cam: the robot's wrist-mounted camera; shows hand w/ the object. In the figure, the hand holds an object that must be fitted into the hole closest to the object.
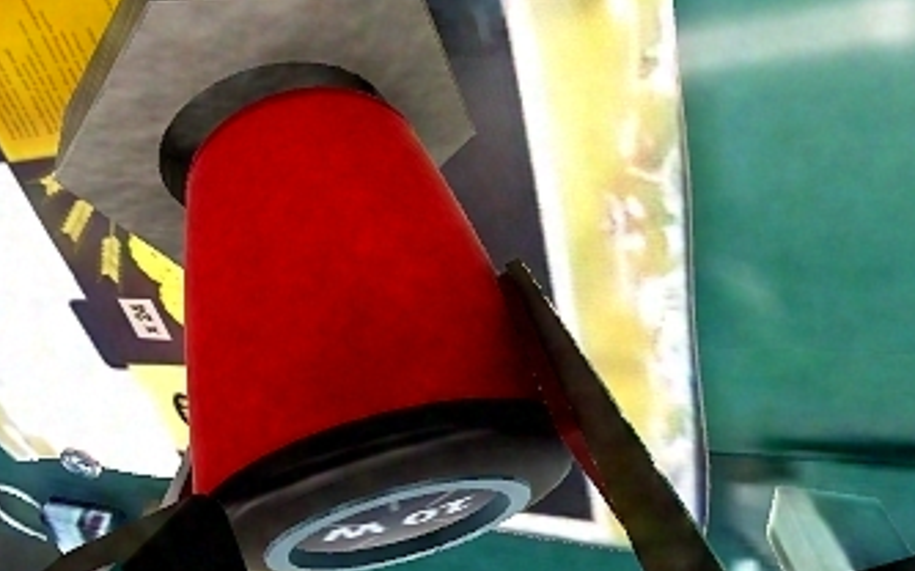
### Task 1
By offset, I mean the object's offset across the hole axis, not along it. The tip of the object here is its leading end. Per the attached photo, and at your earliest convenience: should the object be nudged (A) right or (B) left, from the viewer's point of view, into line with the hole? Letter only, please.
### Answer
B

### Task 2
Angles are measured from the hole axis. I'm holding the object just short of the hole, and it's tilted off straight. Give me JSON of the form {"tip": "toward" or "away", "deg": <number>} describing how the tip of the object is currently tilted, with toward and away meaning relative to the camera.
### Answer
{"tip": "away", "deg": 3}
